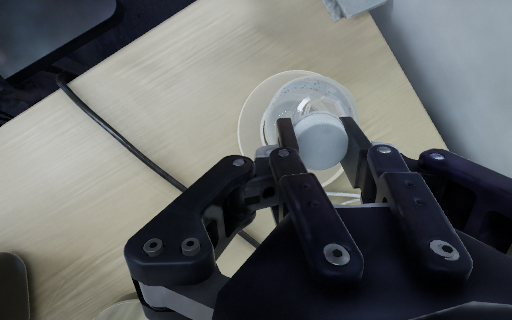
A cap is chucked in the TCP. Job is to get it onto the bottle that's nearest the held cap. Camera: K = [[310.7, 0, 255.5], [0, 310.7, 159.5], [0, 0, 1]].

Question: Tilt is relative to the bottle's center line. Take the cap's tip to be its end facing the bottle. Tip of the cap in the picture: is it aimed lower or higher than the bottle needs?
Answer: higher
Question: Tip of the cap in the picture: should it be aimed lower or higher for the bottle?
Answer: lower
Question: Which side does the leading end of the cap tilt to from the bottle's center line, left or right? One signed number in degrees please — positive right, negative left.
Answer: -1.9
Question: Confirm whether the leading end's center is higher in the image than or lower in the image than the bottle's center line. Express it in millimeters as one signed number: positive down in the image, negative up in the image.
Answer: 10.7
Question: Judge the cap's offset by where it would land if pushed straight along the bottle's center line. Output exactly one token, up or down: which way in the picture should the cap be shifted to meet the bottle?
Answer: up
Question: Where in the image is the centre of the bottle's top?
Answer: (325, 117)
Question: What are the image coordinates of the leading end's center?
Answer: (316, 136)
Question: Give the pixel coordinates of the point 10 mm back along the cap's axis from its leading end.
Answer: (320, 145)
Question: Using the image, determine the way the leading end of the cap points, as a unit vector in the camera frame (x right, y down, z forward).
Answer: [-0.02, -0.53, 0.85]
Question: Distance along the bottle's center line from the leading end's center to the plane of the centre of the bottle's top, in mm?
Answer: Can't tell exactly when looking along the axis: about 8 to 26 mm. A look from the side would help.
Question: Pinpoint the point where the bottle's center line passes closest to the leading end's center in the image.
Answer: (330, 115)
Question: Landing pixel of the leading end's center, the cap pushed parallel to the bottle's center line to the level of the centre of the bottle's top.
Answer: (312, 136)
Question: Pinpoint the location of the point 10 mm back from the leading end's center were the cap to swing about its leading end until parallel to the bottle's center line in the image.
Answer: (319, 136)
